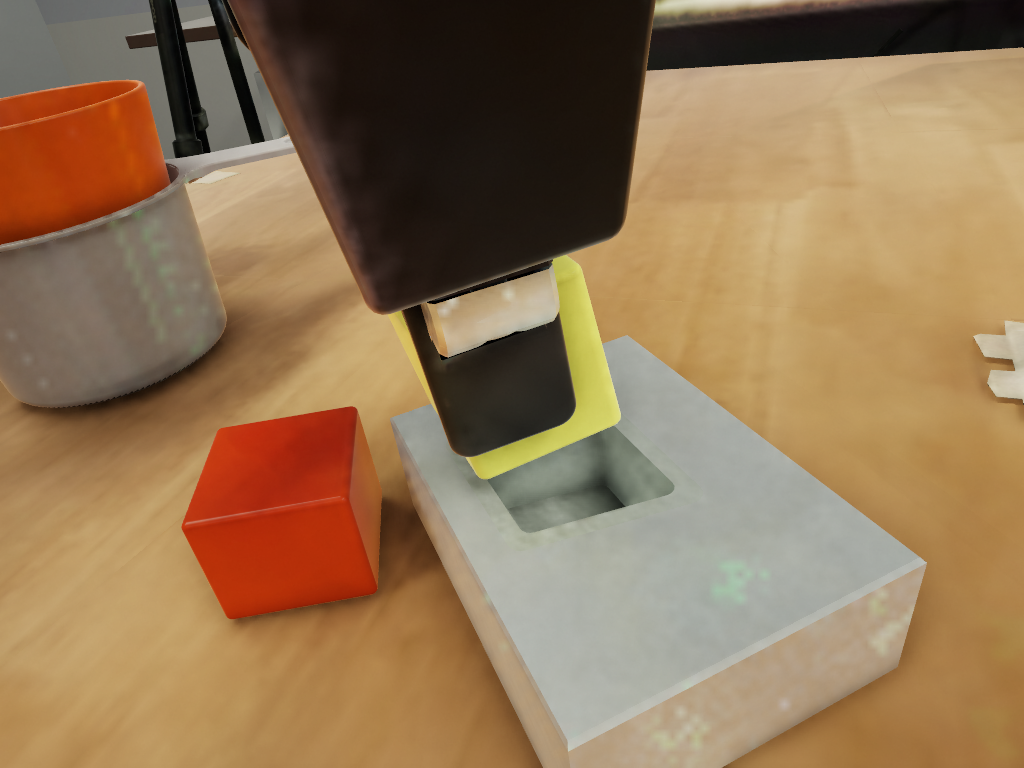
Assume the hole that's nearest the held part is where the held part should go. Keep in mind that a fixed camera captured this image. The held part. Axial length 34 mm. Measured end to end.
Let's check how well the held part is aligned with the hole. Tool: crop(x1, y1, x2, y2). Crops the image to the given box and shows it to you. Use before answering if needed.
crop(320, 180, 840, 700)
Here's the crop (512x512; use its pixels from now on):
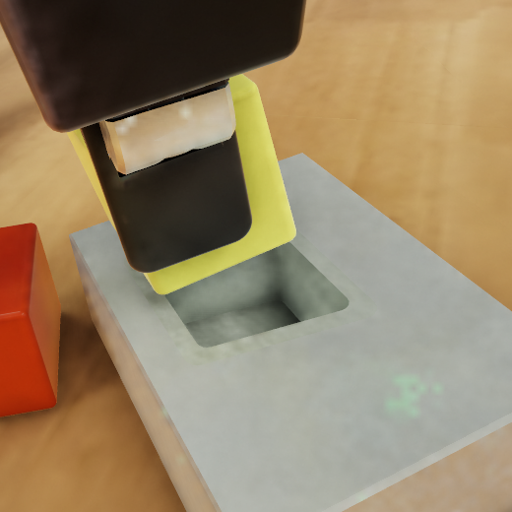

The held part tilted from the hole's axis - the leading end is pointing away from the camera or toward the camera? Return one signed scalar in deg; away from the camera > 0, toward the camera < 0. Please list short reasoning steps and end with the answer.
Leading end at (198, 229)
10 mm back along its center line: (184, 192)
If it were straight, that would be at (192, 187)
The difference has a component of 2.8 px toward the camera
At about 2.8 px/mm, that's 2.8 / 2.8 = 1.0 mm
Its top leans asin(1.0 / 10) = 6° that way, so its leading end points away from the camera
=> +6

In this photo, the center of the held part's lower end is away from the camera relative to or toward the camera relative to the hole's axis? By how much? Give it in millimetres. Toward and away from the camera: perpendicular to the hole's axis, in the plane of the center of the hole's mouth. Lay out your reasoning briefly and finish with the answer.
Leading end at (198, 229), hole at (240, 282)
Gap along the axis ≈ 9.4 mm
Pushed straight in, it lands at (203, 266)
Its miss has a component of 20.3 px away from the camera
Scale that way ≈ 3.15 px/mm
Offset = 20.3 / 3.15 = 6.4 mm
=> Away, 6.4 mm

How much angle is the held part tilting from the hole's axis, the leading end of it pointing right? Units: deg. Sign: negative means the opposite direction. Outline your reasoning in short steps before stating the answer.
Leading end at (198, 229)
10 mm back along its center line: (184, 192)
If it were straight, that would be at (192, 187)
The difference has a component of 8.6 px left
At about 5.23 px/mm, that's 8.6 / 5.23 = 1.6 mm
Its top leans asin(1.6 / 10) = 9° that way, so its leading end points right
=> +9
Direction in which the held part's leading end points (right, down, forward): [0.28, 0.74, 0.62]
